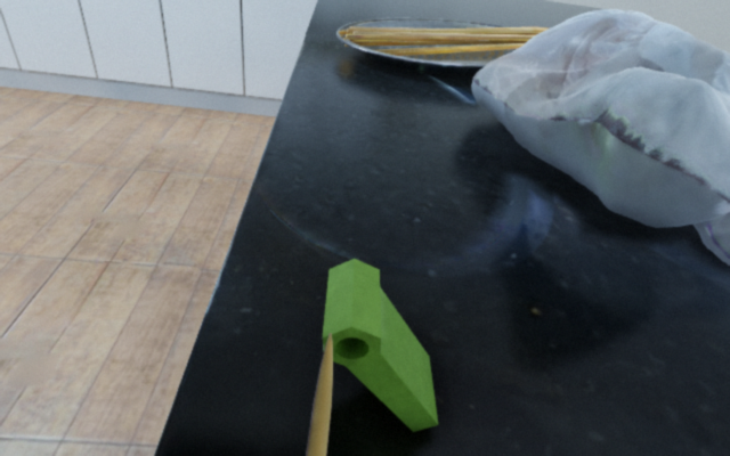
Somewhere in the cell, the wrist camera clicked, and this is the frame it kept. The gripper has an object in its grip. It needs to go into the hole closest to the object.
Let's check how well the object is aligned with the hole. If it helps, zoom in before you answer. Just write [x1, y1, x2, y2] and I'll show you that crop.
[270, 280, 390, 400]
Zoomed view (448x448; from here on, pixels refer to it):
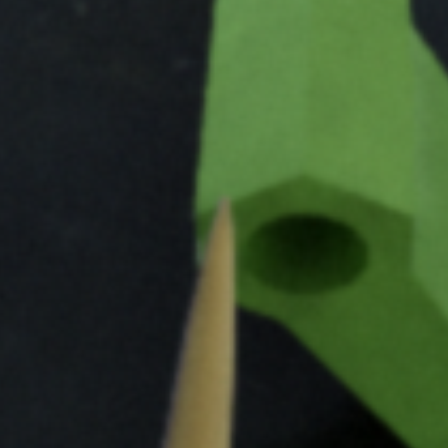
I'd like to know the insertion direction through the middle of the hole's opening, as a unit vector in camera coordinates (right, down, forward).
[0.00, -0.60, 0.80]
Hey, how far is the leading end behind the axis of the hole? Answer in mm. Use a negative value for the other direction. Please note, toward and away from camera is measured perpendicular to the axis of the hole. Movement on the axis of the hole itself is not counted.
-7.8
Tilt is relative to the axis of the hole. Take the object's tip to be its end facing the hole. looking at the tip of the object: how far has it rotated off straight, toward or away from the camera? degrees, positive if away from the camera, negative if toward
+6.1°
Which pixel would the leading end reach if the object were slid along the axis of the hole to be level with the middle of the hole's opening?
[226, 183]
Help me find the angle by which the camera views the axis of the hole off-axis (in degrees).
52.5
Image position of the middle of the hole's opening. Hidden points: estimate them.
[305, 255]
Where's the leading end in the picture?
[225, 199]
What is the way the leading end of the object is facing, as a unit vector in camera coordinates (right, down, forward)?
[0.00, -0.51, 0.86]
